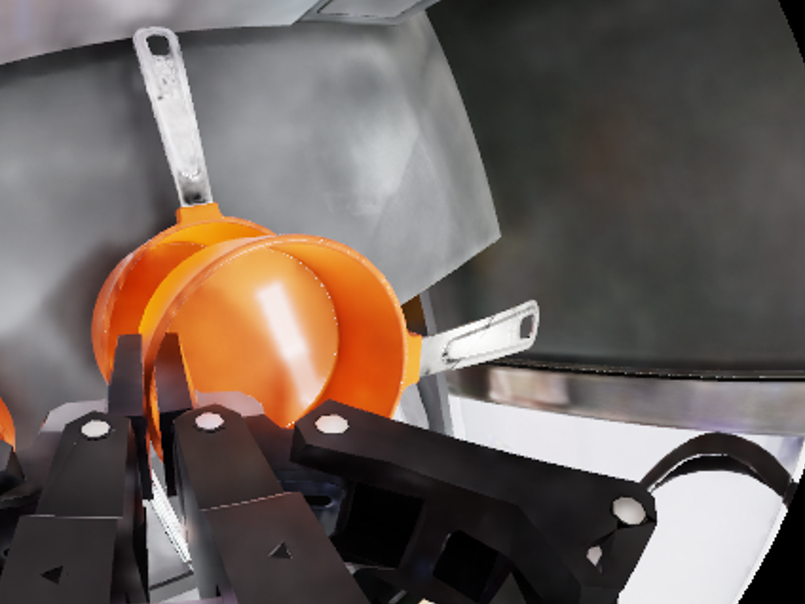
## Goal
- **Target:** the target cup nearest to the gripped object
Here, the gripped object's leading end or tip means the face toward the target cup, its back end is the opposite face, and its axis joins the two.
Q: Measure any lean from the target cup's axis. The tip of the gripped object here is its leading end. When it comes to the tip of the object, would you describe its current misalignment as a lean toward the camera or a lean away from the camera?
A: Away

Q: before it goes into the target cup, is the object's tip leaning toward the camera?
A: no

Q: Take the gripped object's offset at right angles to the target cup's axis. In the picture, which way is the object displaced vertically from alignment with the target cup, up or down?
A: Down

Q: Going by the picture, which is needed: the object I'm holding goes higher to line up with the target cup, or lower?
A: higher

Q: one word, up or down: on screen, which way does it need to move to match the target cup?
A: up

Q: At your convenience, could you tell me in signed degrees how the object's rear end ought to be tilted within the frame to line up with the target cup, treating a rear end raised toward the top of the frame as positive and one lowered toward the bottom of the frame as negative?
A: +10.3°

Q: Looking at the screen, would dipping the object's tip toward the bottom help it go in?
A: Yes

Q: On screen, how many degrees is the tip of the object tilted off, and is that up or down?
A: 10.3°, up
